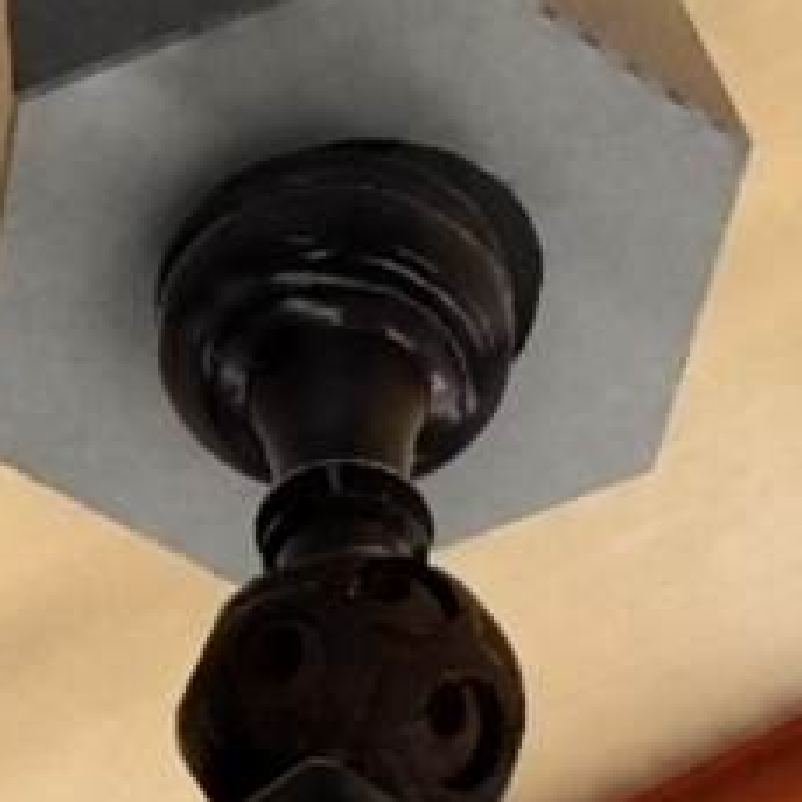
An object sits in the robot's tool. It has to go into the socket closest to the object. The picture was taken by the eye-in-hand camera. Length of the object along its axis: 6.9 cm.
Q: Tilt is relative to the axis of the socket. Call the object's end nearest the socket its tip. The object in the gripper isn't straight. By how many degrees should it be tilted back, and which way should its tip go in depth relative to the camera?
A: 2°, tip toward the camera
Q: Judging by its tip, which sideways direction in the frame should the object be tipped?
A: Left
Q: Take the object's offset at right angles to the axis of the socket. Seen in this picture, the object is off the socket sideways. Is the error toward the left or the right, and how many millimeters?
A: Toward the left, 1.4 mm
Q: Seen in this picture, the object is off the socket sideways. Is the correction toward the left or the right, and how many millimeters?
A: Toward the right, 1.4 mm
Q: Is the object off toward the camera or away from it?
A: toward
